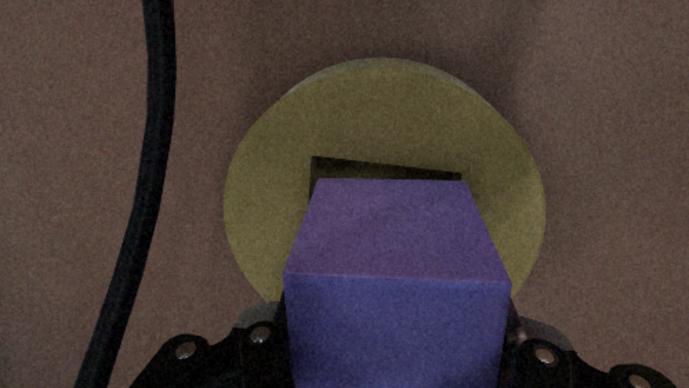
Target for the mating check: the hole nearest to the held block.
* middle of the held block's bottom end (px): (389, 241)
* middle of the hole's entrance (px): (376, 229)
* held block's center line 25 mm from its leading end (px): (390, 280)
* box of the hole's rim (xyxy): [304, 155, 462, 296]
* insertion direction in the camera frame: [0.11, -0.34, 0.93]
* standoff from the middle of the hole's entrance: 9 mm
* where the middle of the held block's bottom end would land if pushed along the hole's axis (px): (389, 230)
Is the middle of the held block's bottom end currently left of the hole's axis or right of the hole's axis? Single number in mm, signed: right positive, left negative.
6
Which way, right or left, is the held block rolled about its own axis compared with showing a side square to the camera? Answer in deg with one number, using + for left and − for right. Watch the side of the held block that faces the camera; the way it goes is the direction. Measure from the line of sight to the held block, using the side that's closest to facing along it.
-2
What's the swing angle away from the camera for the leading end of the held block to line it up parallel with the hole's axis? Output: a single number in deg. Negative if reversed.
0
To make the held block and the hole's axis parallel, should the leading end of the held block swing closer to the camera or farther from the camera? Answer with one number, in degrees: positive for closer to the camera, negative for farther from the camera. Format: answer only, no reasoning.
0
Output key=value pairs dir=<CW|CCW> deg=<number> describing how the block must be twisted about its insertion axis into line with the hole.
dir=CW deg=7
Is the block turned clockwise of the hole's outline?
No.
